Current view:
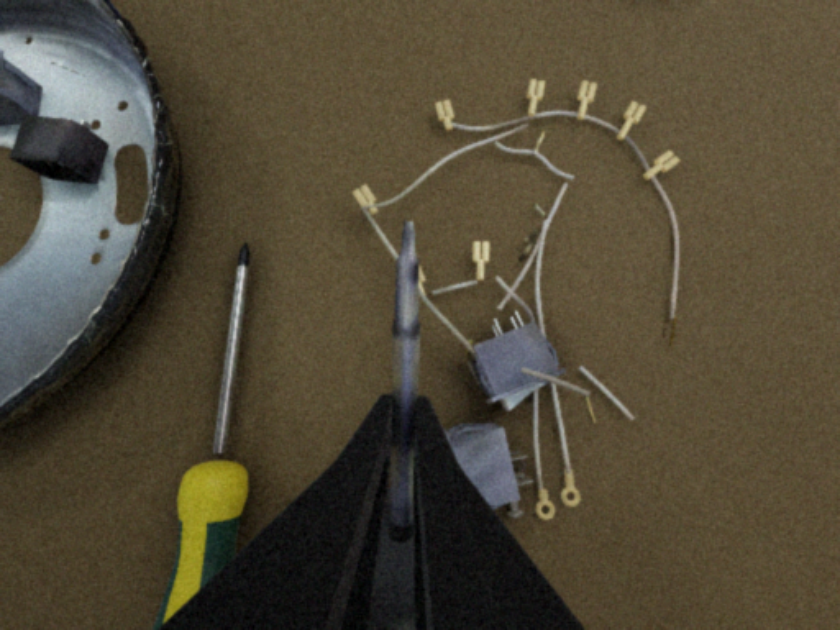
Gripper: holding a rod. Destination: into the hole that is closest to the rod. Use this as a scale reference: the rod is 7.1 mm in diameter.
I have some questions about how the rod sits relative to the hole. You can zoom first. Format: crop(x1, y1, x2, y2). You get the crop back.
crop(310, 430, 480, 600)
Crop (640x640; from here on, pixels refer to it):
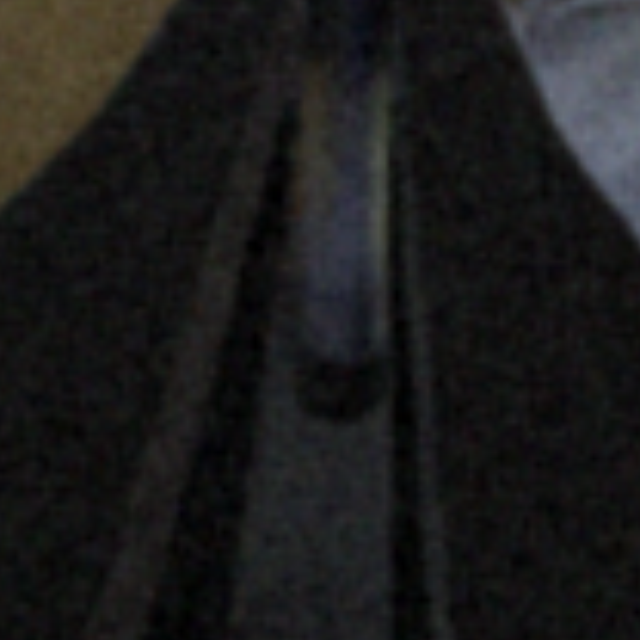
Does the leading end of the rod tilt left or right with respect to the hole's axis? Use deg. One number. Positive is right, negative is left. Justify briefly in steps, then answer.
Leading end at (344, 331)
30 mm back along its center line: (350, 59)
If it were straight, that would be at (310, 54)
The difference has a component of 39.4 px right
At about 13.09 px/mm, that's 39.4 / 13.09 = 3.0 mm
Its back end leans asin(3.0 / 30) = 6° that way, so its leading end points left
=> -6
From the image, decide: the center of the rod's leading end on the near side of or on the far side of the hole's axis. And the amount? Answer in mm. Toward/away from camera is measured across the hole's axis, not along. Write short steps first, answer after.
Leading end at (344, 331), hole at (341, 377)
Gap along the axis ≈ 2.0 mm
Pushed straight in, it lands at (346, 348)
Its miss has a component of 27.4 px to the far side
Scale that way ≈ 10.39 px/mm
Offset = 27.4 / 10.39 = 2.6 mm
=> Far side, 2.6 mm
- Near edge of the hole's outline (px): (346, 422)
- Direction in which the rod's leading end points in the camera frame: [-0.03, 0.91, 0.41]
